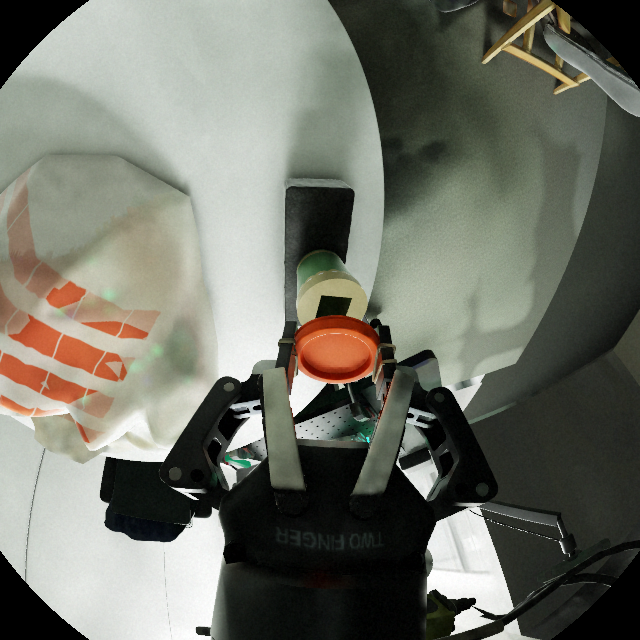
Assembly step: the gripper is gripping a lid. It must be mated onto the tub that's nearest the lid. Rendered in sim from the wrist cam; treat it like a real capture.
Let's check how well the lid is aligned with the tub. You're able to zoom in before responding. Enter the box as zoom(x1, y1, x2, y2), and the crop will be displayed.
zoom(260, 260, 420, 420)
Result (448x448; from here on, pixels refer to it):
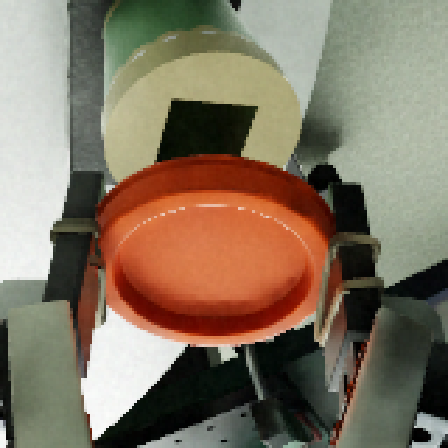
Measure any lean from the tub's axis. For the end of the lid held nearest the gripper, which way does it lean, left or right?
left
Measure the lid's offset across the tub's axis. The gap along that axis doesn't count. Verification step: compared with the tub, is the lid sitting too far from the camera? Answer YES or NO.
YES
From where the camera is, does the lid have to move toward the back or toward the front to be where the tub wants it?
front
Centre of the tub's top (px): (205, 138)
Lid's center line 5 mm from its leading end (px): (213, 268)
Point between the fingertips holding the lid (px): (216, 201)
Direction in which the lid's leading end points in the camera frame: [0.06, -0.67, 0.74]
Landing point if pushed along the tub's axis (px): (185, 157)
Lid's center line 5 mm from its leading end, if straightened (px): (218, 267)
